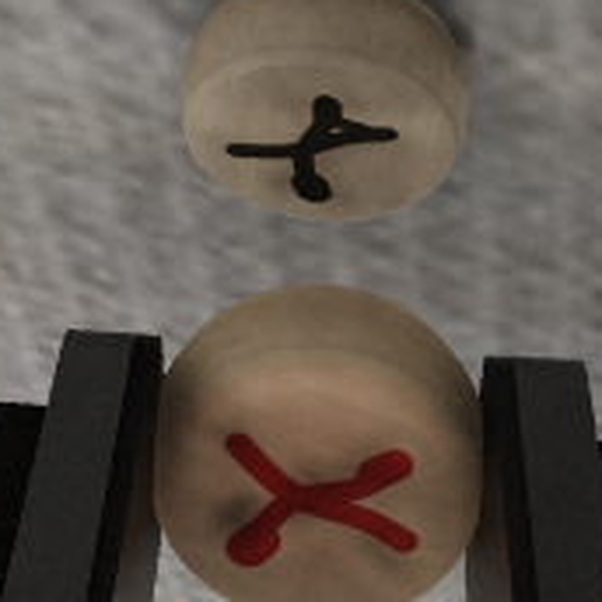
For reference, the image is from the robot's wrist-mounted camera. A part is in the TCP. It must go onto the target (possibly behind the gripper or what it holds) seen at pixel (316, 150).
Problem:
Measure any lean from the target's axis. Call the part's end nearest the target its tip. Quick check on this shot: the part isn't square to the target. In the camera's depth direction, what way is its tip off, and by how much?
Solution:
Away from the camera, 27.1°
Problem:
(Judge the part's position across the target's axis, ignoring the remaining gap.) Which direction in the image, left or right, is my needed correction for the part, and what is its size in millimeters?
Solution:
Left, 2.8 mm
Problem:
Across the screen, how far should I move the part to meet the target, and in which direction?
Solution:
2.8 mm to the left
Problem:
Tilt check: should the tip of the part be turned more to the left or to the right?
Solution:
right
